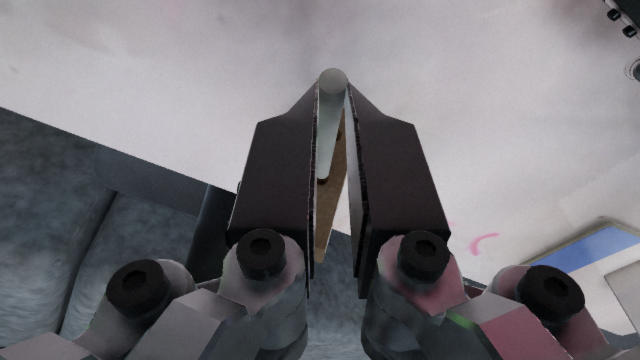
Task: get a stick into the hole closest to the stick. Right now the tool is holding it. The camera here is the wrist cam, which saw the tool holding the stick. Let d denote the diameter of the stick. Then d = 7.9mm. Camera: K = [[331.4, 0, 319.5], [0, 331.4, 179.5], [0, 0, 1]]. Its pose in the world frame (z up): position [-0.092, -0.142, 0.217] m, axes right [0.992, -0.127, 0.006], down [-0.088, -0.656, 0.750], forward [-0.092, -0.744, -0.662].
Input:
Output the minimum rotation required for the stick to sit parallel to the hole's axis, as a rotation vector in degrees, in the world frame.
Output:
[-15, 3, -1]

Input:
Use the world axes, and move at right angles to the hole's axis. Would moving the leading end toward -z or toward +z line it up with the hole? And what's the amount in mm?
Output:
-z, 0.2 mm

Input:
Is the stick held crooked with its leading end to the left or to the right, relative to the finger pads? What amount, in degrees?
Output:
Left, 1°

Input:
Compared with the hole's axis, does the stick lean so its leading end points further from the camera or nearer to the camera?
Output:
Further

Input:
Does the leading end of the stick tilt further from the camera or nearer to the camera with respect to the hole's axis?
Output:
Further

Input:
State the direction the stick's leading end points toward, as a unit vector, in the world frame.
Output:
[-0.13, -0.86, -0.49]

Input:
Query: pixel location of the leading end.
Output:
(321, 172)

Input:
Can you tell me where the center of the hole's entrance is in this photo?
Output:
(320, 177)

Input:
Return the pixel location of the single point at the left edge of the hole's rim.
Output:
(312, 176)

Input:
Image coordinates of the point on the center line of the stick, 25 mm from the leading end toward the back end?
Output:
(323, 160)

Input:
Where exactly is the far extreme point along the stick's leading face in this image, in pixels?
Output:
(322, 165)

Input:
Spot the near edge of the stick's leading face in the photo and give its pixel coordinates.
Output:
(321, 179)

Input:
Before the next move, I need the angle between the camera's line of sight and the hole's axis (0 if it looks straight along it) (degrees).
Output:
28°

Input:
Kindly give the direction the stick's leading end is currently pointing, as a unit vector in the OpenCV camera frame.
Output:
[-0.02, 0.21, 0.98]

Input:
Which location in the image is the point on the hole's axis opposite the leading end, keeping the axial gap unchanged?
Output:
(321, 172)

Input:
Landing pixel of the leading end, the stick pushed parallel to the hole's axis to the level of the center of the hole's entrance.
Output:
(321, 177)
